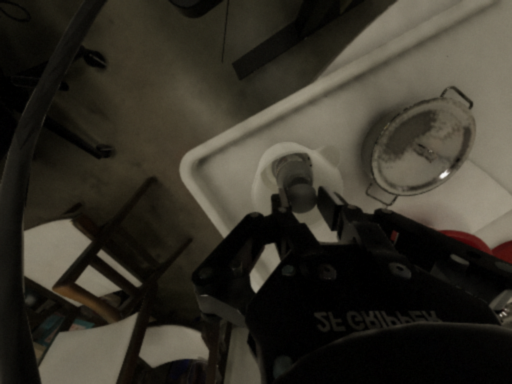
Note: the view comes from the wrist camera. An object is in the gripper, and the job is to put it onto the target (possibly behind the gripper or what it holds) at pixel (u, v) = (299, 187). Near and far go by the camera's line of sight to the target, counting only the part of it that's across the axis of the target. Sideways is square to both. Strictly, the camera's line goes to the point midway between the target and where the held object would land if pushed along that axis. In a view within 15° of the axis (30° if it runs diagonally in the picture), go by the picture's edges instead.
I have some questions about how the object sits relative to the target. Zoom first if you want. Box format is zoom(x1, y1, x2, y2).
zoom(250, 140, 350, 240)
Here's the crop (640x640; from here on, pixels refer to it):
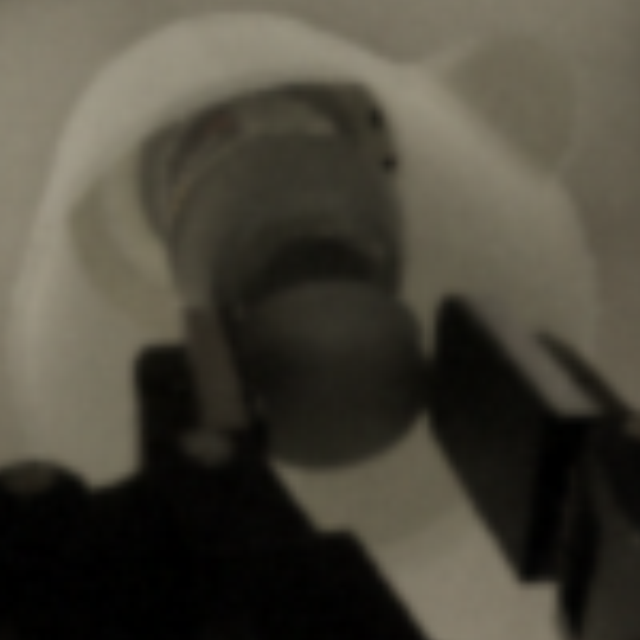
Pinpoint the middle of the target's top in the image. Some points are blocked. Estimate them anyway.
(315,302)
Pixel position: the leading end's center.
(319,362)
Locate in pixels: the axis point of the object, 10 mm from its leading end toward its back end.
(333,409)
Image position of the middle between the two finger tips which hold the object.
(328,365)
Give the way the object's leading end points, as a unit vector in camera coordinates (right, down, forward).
[0.00, -0.63, 0.78]
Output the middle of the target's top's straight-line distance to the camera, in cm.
18.3 cm
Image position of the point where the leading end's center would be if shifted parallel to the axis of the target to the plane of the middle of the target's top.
(307,336)
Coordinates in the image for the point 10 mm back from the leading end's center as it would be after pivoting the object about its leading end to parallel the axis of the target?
(334,394)
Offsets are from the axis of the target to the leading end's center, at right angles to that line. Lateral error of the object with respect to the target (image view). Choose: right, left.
Left
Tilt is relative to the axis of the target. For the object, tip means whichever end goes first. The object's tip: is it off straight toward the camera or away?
Toward, by 13°.
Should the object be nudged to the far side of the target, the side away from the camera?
No
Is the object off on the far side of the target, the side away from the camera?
Yes
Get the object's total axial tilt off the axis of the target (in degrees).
15
